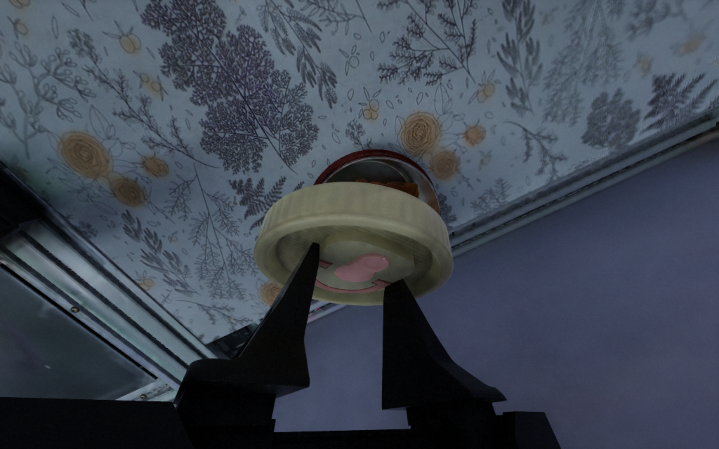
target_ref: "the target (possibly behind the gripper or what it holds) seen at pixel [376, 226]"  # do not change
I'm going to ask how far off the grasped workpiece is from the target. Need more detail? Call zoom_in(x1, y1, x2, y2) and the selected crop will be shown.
zoom_in(260, 100, 590, 430)
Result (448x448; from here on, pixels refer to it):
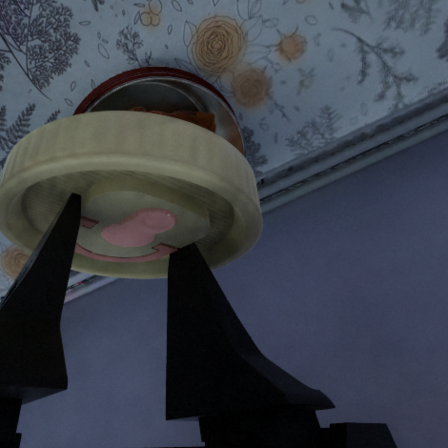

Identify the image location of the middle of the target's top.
(157, 171)

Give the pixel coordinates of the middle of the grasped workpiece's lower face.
(129, 200)

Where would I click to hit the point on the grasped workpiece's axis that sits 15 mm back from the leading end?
(126, 228)

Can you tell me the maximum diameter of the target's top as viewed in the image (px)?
185 px

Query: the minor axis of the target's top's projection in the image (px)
169 px

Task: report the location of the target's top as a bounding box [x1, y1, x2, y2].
[65, 76, 246, 247]

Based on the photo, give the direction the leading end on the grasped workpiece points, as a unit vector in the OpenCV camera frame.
[0.05, -0.80, 0.60]

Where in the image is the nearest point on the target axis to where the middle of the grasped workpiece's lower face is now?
(167, 196)

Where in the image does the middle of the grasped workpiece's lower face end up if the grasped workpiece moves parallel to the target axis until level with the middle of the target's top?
(125, 175)

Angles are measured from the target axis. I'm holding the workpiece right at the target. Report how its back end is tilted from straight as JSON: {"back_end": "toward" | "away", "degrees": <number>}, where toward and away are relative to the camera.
{"back_end": "away", "degrees": 29.4}

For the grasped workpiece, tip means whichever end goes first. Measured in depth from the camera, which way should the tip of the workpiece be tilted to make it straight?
Away from the camera

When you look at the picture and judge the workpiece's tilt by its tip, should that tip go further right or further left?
The tip should go further left.

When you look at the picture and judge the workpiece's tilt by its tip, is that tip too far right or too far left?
The tip is too far right.

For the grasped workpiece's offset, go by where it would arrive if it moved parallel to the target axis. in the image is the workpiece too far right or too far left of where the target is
too far left

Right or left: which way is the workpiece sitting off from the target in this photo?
left
